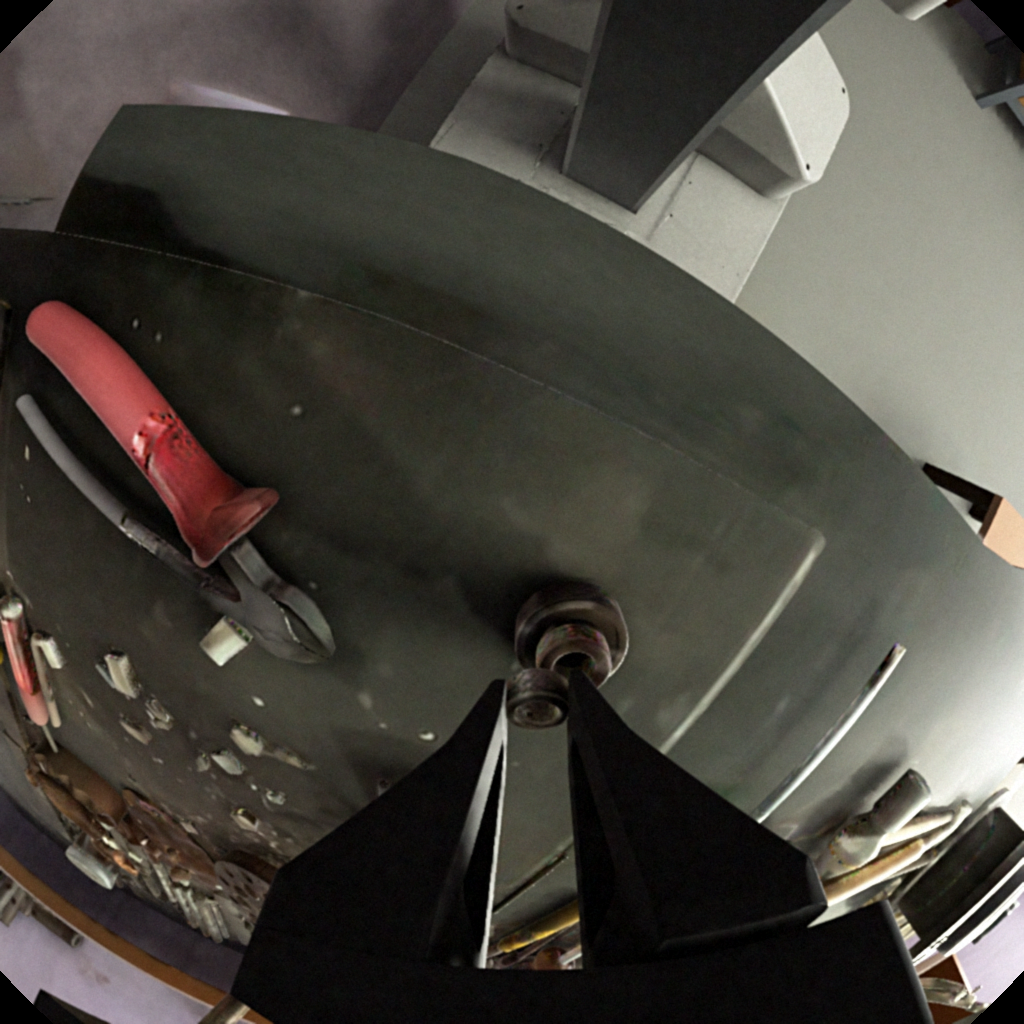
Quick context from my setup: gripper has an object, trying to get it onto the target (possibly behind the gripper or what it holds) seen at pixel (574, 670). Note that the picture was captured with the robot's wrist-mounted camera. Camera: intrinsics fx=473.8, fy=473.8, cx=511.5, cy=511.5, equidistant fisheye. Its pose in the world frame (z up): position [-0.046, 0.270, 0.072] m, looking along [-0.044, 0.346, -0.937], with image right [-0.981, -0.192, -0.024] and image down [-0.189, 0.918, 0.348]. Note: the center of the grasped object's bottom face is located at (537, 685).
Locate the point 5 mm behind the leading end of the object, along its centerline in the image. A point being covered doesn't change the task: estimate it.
(537, 702)
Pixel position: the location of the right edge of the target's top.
(612, 666)
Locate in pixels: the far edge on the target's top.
(576, 698)
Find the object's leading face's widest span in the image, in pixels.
64
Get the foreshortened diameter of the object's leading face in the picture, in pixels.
38
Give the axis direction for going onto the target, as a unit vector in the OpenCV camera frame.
[0.02, -0.35, 0.94]
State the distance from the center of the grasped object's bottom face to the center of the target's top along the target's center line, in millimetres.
1.9
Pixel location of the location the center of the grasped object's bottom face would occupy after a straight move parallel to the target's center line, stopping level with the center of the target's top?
(536, 681)
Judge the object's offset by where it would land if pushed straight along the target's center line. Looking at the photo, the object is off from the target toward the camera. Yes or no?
No
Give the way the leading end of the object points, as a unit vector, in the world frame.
[0.03, -0.20, -0.98]
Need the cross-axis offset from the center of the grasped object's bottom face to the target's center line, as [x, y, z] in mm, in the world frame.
[-8.5, -5.1, 0.0]
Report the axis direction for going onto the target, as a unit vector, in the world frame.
[0.00, 0.00, -1.00]
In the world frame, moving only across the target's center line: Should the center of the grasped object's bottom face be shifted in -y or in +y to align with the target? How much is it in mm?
5.1 mm -y
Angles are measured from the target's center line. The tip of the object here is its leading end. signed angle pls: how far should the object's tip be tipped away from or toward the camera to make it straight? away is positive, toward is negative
+11°
